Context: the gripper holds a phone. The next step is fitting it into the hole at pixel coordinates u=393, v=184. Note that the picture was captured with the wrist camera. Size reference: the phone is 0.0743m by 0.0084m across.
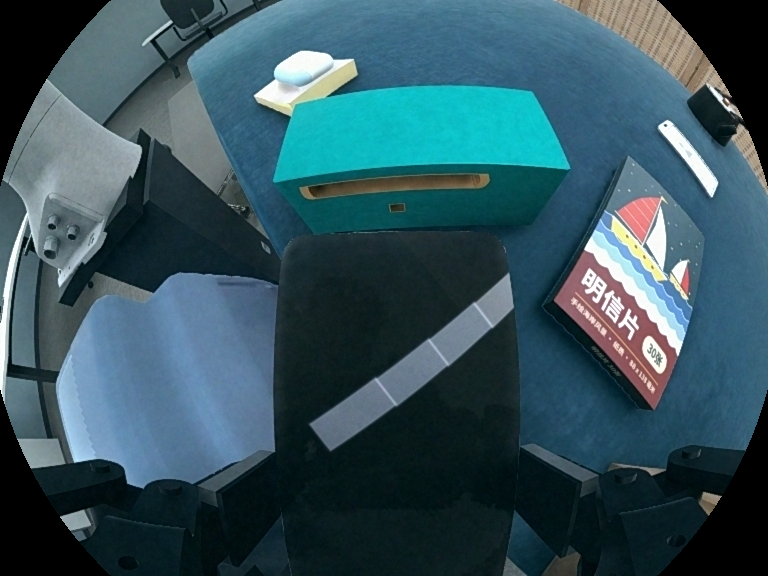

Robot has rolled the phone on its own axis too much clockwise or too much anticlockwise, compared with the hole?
clockwise
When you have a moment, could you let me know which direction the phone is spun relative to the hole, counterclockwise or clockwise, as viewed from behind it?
Clockwise
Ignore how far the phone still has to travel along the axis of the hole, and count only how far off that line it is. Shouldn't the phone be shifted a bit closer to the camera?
No
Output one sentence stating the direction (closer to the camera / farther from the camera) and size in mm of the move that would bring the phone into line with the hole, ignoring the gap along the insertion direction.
Move it 15 mm farther from the camera.
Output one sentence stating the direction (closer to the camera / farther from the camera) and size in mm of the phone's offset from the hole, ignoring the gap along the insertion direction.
The phone is 15 mm closer to the camera.
